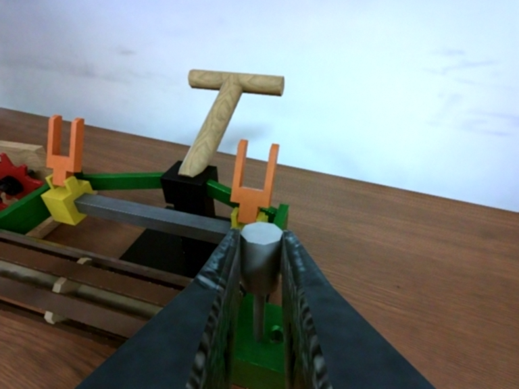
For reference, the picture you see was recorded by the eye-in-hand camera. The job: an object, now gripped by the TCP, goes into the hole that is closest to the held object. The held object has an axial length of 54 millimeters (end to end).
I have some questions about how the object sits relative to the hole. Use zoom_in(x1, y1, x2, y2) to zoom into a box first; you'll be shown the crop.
zoom_in(200, 279, 310, 389)
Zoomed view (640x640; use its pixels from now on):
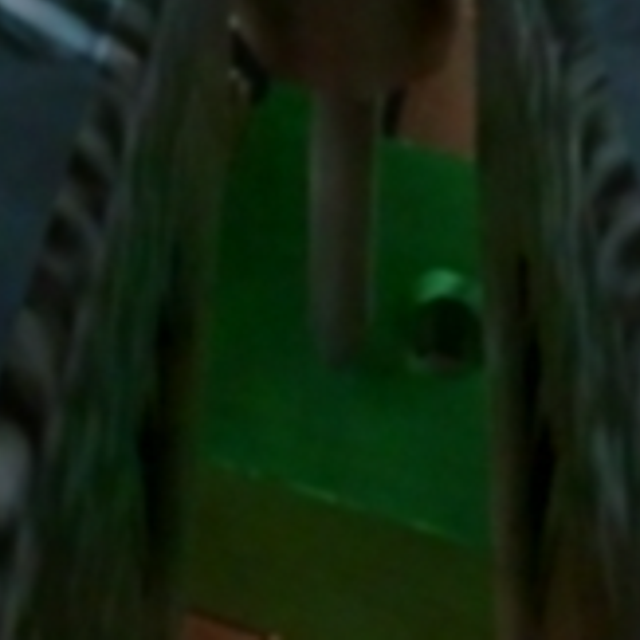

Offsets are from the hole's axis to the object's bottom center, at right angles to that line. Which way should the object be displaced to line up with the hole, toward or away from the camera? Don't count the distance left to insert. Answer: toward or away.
away

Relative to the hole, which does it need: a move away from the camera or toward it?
away

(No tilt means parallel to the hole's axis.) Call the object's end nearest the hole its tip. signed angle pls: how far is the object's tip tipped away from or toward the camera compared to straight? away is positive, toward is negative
-12.1°

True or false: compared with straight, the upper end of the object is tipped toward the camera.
False
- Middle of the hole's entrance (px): [445, 325]
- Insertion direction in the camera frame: [-0.01, 0.81, 0.59]
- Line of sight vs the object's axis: 38.1°
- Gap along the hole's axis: 1.5 mm
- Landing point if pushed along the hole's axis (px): [338, 373]
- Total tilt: 12.1°
